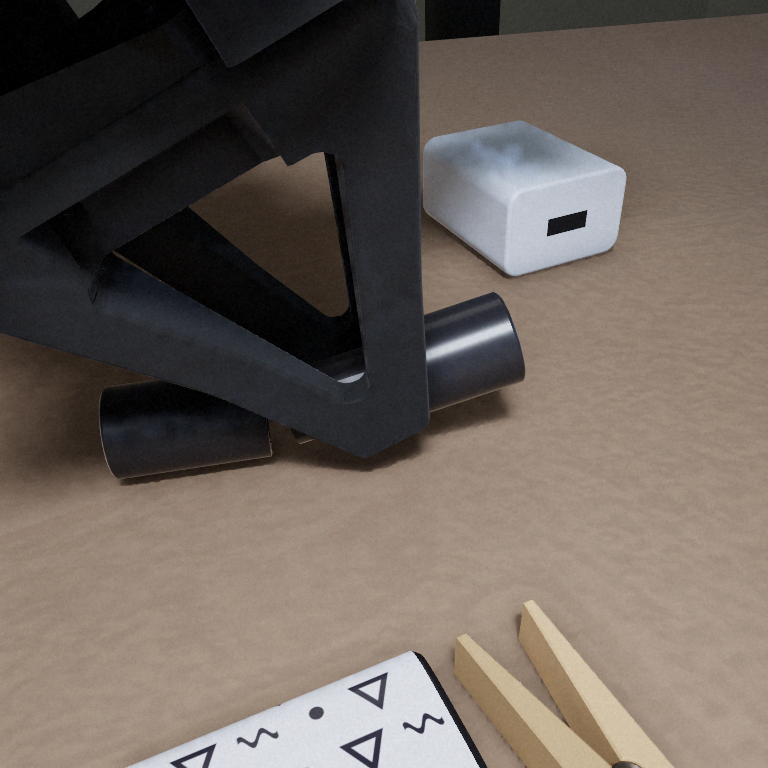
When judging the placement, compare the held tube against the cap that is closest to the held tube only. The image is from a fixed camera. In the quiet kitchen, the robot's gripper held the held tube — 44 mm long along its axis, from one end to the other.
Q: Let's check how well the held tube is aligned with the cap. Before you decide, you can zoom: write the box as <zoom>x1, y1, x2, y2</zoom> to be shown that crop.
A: <zoom>210, 220, 550, 560</zoom>
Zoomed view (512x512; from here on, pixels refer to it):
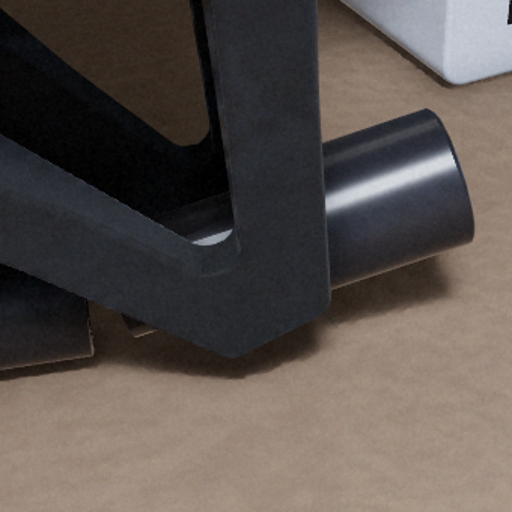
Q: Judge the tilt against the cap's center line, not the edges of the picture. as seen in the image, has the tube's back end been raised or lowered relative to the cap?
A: it's been raised.
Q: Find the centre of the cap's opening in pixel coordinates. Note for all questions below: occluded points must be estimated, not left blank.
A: x=84, y=287
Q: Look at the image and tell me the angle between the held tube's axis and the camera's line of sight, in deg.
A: 82
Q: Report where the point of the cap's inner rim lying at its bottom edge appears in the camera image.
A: x=93, y=347
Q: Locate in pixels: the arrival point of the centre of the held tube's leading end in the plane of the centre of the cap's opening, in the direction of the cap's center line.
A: x=84, y=290
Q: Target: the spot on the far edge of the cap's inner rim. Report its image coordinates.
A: x=85, y=287
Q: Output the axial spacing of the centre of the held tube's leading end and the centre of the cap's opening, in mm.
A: 4.3
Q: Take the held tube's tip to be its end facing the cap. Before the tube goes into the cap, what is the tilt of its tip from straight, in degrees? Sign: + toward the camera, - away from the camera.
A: -9°
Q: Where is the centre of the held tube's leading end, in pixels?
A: x=119, y=285
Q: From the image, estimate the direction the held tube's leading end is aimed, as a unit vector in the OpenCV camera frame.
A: [-0.95, 0.32, 0.02]
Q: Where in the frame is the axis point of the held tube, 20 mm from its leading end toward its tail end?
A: x=271, y=234
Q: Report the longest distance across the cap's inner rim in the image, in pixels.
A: 120
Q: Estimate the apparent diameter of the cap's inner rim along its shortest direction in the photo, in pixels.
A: 2
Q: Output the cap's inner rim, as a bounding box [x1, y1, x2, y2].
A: [76, 228, 92, 347]
